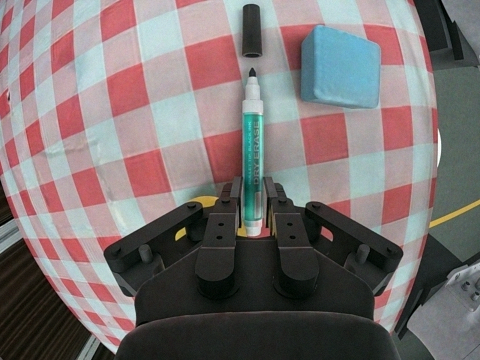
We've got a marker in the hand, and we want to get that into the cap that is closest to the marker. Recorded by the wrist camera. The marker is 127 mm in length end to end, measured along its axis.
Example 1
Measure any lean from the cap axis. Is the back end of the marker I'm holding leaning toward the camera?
Yes.
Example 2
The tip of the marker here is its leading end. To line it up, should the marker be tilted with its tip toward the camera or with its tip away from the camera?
Tilt it 7° with its tip toward the camera.
